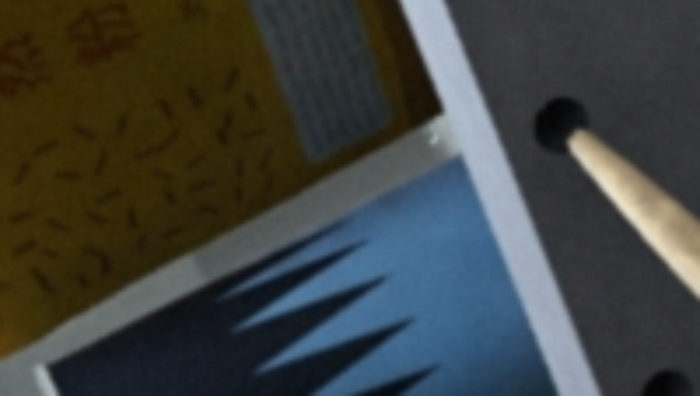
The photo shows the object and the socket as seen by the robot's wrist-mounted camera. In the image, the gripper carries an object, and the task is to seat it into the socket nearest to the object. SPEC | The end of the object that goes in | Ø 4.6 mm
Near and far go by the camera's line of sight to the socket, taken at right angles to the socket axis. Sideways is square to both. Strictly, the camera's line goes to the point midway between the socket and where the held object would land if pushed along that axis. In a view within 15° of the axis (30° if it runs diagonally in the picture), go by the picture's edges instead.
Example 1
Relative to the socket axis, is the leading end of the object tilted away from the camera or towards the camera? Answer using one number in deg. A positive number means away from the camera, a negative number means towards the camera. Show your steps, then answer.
If it were straight, the object would be seen about 19° from end-on
It's seen about 18° from end-on
Its rear end leans 19 - 18 = 1° towards the camera, so its leading end points away from the camera
Final answer: 1
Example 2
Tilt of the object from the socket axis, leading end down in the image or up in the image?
up
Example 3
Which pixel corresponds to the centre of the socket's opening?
(561, 125)
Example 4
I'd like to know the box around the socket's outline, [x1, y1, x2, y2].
[533, 97, 589, 154]
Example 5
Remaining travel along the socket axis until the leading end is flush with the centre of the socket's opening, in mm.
3.3 mm
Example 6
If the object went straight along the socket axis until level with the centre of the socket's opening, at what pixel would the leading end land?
(571, 135)
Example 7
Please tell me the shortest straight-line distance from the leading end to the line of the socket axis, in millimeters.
1.9 mm
